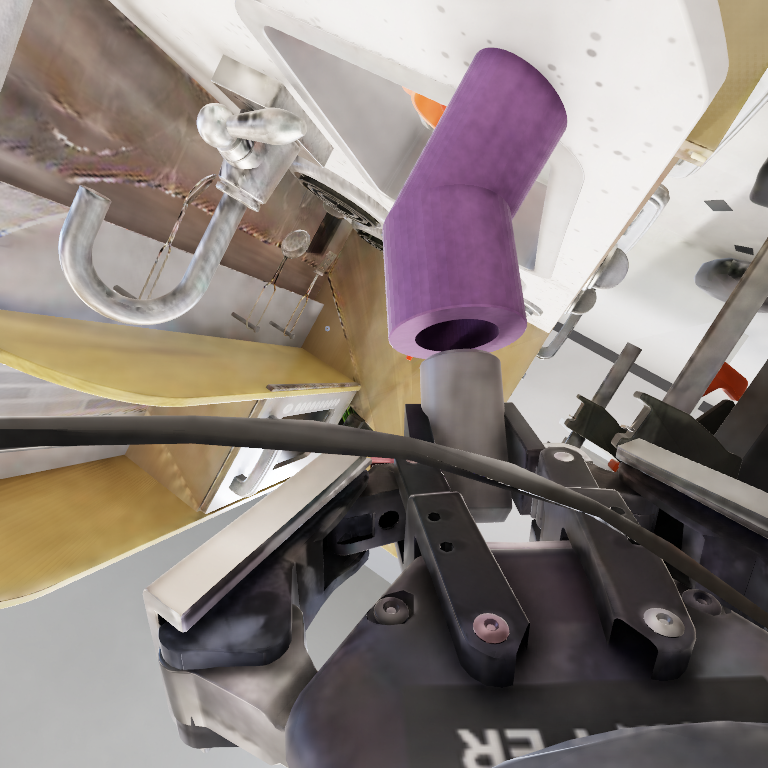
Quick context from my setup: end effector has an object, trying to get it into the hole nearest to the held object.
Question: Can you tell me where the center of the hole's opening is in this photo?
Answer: (456, 336)
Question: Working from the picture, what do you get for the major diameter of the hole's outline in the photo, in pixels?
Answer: 85 px
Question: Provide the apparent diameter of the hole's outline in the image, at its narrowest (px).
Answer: 31 px
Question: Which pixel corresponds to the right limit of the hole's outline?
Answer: (499, 331)
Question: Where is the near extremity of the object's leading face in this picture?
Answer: (458, 347)
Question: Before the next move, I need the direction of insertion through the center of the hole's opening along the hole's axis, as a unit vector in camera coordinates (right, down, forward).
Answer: [-0.05, -0.96, 0.29]
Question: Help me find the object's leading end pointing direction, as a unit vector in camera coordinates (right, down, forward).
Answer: [-0.01, -0.96, 0.26]
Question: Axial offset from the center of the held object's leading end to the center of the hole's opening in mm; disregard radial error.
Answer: 6.7 mm
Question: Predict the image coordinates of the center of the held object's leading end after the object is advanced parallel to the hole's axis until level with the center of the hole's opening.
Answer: (457, 342)
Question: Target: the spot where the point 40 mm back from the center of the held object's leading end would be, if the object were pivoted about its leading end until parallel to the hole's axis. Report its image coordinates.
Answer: (471, 476)
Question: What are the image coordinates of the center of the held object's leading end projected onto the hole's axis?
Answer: (458, 355)
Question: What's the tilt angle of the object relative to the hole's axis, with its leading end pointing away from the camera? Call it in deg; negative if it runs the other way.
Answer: -1
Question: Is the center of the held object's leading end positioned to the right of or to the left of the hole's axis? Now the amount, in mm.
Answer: Right, 0.1 mm
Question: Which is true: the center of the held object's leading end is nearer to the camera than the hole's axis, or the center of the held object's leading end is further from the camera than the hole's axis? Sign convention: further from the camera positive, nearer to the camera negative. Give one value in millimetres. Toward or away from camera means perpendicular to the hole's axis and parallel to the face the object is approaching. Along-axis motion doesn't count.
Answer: +5.2
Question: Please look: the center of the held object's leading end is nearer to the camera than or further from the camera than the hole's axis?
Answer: Further
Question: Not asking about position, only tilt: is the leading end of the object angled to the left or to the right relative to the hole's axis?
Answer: Right
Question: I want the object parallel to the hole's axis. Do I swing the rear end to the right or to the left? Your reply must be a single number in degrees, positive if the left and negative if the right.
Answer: -2
